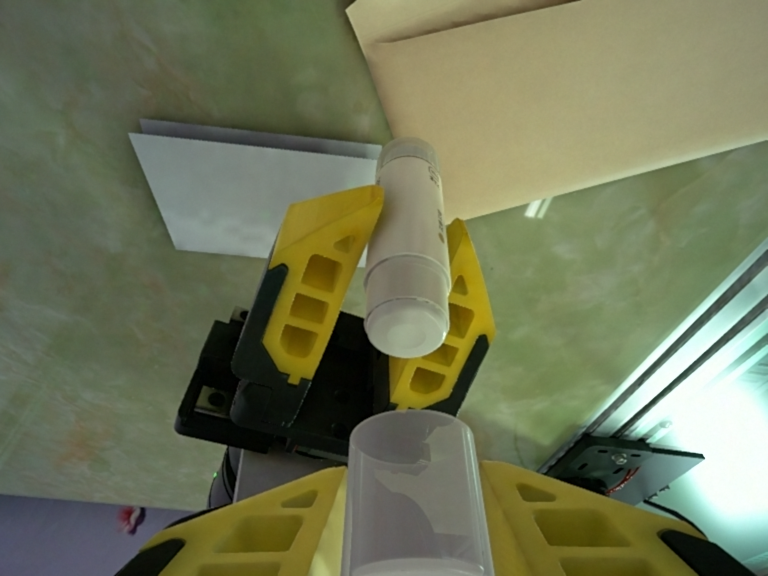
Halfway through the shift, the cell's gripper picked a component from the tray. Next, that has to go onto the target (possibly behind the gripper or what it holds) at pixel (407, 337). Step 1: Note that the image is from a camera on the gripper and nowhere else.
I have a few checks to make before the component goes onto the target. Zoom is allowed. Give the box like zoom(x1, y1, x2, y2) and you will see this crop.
zoom(180, 136, 620, 576)
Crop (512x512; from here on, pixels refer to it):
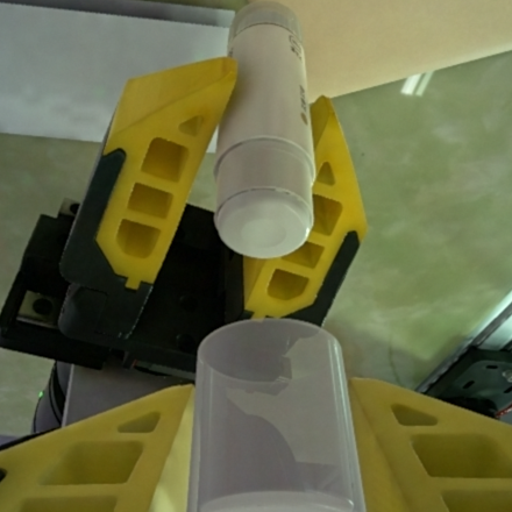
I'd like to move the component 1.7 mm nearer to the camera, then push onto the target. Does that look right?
No. That move goes the wrong way. Shift the component 1.7 mm further from the camera. Then guide it straight on.
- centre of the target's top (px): (264, 233)
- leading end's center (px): (269, 353)
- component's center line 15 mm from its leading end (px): (272, 443)
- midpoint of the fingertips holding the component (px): (271, 406)
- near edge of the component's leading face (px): (268, 316)
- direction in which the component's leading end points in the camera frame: [0.01, -0.71, 0.71]
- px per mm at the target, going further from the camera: 2.9
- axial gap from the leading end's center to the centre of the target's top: 29.1 mm
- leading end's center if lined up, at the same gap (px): (266, 358)
